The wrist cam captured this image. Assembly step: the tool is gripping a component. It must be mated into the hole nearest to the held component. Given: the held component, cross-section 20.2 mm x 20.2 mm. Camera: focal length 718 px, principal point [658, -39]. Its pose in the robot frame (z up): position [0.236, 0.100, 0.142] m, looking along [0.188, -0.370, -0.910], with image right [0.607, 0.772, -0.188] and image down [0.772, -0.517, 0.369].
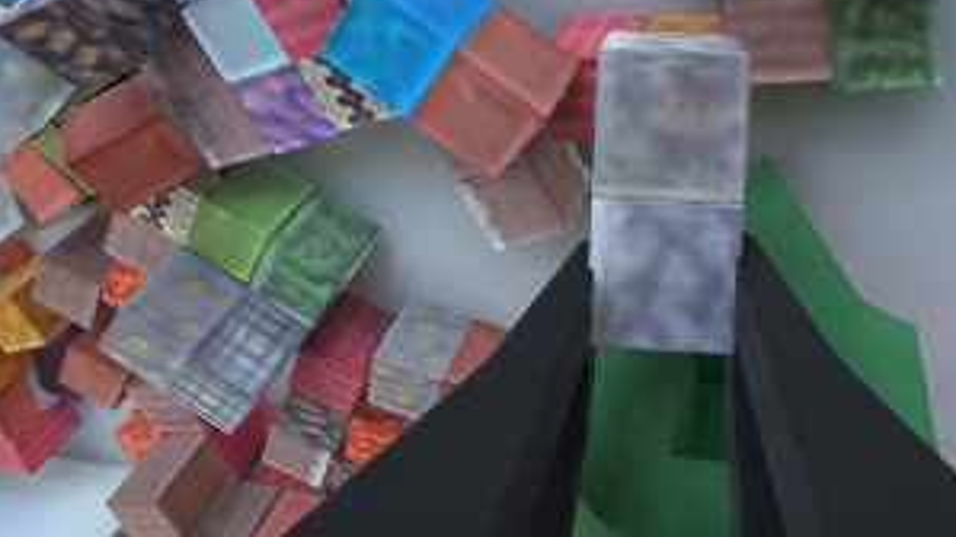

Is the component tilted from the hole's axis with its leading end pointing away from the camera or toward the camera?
Toward
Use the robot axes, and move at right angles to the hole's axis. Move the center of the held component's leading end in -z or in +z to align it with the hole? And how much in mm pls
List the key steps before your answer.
Move right ≈ 11.8 mm, along [0.51, 0.83, -0.23]
Move away from the camera ≈ 1.0 mm, along [-0.12, -0.19, -0.97]
z: 11.8 × -0.23 + 1.0 × -0.97 = -3.7 mm
Final answer: 3.7 mm -z
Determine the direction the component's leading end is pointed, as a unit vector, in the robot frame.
[0.75, -0.56, 0.36]
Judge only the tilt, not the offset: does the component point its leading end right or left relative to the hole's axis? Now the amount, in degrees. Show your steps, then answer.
Leading end at [661, 314]
30 mm back along its center line: [670, 110]
If it were straight, that would be at [636, 142]
The difference has a component of 34.9 px right
At about 7.23 px/mm, that's 34.9 / 7.23 = 4.8 mm
Its rear end leans asin(4.8 / 30) = 9° that way, so its leading end points left
Final answer: 9° left
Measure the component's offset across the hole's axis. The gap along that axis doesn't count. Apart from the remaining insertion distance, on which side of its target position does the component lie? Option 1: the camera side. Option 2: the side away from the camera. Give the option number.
1
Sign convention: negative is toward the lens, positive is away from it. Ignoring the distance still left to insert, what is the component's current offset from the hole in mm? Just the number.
-1.0
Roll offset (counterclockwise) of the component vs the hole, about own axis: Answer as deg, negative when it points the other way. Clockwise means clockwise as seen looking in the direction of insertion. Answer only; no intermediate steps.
10
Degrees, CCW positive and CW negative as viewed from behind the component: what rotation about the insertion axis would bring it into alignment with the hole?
-10°
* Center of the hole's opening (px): [749, 394]
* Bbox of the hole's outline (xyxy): [669, 330, 823, 472]
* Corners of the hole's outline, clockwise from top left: [690, 330], [819, 339], [823, 472], [669, 456]
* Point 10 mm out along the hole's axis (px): [745, 347]
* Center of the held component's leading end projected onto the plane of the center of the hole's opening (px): [675, 408]
